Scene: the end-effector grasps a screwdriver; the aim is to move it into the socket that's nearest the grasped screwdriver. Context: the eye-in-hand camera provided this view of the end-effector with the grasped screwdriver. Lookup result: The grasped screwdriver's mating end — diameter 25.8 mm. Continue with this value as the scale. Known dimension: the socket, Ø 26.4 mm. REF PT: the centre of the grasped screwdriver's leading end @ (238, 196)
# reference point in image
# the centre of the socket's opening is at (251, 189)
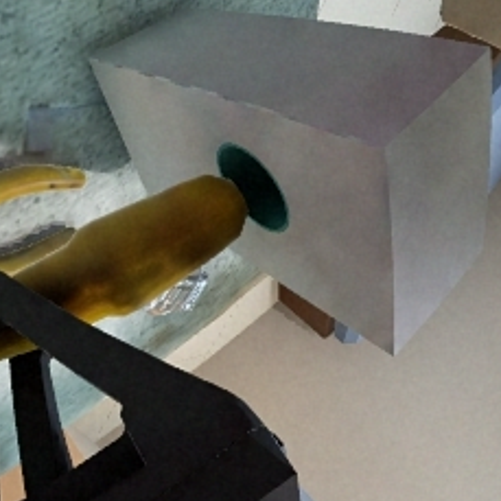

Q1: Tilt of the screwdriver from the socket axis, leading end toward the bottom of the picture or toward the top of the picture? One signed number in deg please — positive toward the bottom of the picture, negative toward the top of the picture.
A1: 6.4
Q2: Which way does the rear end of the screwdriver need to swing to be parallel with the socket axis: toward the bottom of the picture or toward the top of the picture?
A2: Down
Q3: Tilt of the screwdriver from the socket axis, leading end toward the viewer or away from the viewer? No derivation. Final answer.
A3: Toward
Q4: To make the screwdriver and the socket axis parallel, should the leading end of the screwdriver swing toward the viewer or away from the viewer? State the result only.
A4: Away
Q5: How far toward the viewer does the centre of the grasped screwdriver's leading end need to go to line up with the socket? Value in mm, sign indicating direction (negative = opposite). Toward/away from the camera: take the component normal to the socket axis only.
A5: 0
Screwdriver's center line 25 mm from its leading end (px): (156, 242)
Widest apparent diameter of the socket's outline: 98 px
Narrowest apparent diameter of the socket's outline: 42 px
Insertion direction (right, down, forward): [0.79, -0.52, 0.32]
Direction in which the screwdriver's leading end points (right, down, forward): [0.87, -0.48, 0.12]
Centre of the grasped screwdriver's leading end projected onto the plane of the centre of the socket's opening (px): (250, 187)
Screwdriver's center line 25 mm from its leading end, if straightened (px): (164, 249)
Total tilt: 13.1°
